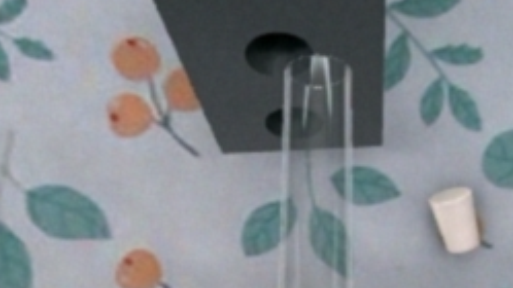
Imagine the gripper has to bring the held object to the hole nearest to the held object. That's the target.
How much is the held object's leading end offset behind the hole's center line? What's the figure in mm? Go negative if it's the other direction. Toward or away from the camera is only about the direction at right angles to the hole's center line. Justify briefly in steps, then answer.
Leading end at [317, 71], hole at [279, 56]
Gap along the axis ≈ 4.5 mm
Pushed straight in, it lands at [317, 59]
Its miss has a component of 2.8 px away from the viewer
Scale that way ≈ 2.15 px/mm
Offset = 2.8 / 2.15 = 1.3 mm
So: 1.3
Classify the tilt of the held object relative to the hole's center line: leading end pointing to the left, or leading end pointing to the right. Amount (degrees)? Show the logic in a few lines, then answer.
Leading end at [317, 71]
50 mm back along its center line: [316, 234]
If it were straight, that would be at [318, 224]
The difference has a component of 1.3 px to the left
At about 3.74 px/mm, that's 1.3 / 3.74 = 0.3 mm
Its back end leans asin(0.3 / 50) = 0° that way
So: 0 deg
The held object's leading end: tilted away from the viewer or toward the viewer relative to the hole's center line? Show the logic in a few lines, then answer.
Leading end at [317, 71]
50 mm back along its center line: [316, 234]
If it were straight, that would be at [318, 224]
The difference has a component of 12.2 px away from the viewer
At about 1.47 px/mm, that's 12.2 / 1.47 = 8.3 mm
Its back end leans asin(8.3 / 50) = 10° that way, so its leading end points toward the viewer
So: Toward
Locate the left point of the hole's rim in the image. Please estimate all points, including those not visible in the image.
[244, 55]
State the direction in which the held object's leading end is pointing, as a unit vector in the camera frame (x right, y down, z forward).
[0.01, -0.95, 0.31]
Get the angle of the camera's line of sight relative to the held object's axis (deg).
61 deg
